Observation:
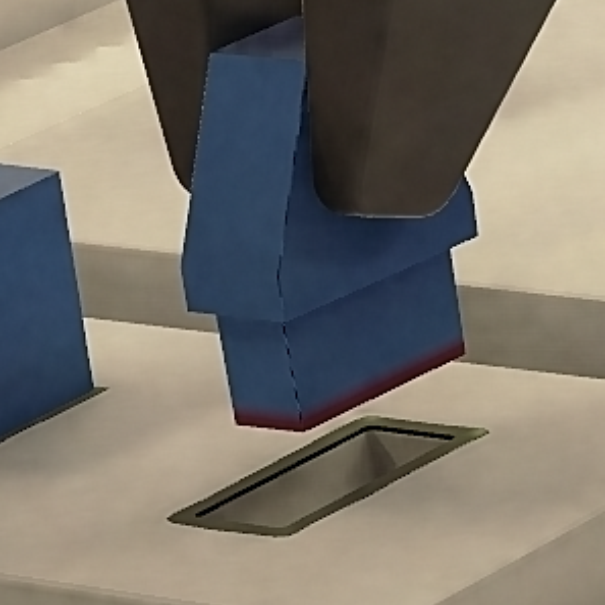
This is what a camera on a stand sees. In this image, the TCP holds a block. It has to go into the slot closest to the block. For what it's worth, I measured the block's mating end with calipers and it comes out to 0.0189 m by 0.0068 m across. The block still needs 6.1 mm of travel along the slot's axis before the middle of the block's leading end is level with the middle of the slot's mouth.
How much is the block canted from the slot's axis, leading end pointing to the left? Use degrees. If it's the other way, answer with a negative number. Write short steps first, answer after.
Leading end at (350, 390)
20 mm back along its center line: (312, 123)
If it were straight, that would be at (315, 124)
The difference has a component of 3.2 px to the left
At about 14.07 px/mm, that's 3.2 / 14.07 = 0.2 mm
Its upper end leans asin(0.2 / 20) = 1° that way, so its leading end points to the right
Answer: -1
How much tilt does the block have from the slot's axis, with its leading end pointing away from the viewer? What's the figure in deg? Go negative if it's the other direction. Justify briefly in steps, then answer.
Leading end at (350, 390)
20 mm back along its center line: (312, 123)
If it were straight, that would be at (315, 124)
The difference has a component of 1.0 px away from the viewer
At about 3.76 px/mm, that's 1.0 / 3.76 = 0.3 mm
Its upper end leans asin(0.3 / 20) = 1° that way, so its leading end points toward the viewer
Answer: -1
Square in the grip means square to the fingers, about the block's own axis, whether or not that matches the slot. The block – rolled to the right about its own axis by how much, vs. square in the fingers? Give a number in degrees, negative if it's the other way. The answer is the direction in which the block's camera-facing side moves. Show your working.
Across its leading end, its midline runs from (315, 386) to (386, 394)
Square in the fingers, that would run from (315, 386) to (386, 394)
So it's rolled about 0°
Answer: 0
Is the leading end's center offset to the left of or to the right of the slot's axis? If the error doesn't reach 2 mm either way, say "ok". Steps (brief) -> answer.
Leading end at (350, 390), slot at (325, 475)
Gap along the axis ≈ 6.1 mm
Pushed straight in, it lands at (361, 470)
Its miss has a component of 35.5 px to the right
Scale that way ≈ 13.9 px/mm
Offset = 35.5 / 13.9 = 2.6 mm
Answer: Right
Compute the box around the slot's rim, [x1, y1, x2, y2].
[189, 424, 460, 529]
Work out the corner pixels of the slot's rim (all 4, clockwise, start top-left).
(189, 516), (368, 424), (460, 435), (281, 529)
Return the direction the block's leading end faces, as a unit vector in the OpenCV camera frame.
[0.13, 0.96, 0.24]
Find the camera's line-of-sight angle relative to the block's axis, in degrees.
73 degrees
